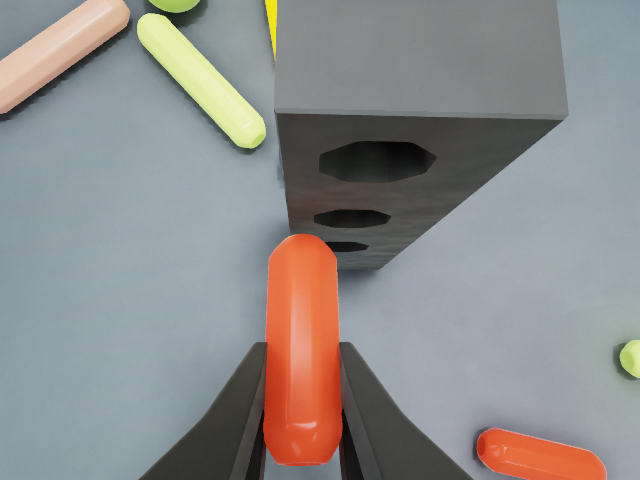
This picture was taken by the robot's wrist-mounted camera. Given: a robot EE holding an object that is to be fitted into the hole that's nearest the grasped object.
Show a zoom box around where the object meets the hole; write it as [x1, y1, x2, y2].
[140, 120, 500, 480]
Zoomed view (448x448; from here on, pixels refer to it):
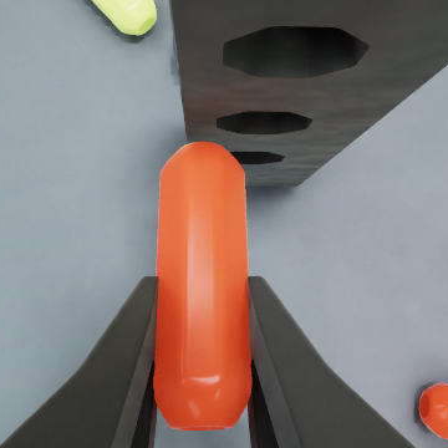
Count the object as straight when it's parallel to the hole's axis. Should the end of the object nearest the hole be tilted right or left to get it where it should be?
right
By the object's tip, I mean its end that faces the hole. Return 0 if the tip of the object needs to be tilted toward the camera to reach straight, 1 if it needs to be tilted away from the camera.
0
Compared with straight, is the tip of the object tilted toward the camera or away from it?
The tip is tilted 19° away from the camera.
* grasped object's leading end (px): (202, 153)
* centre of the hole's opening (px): (263, 123)
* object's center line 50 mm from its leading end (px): (202, 399)
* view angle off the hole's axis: 76°
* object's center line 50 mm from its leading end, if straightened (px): (199, 395)
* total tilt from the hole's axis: 19°
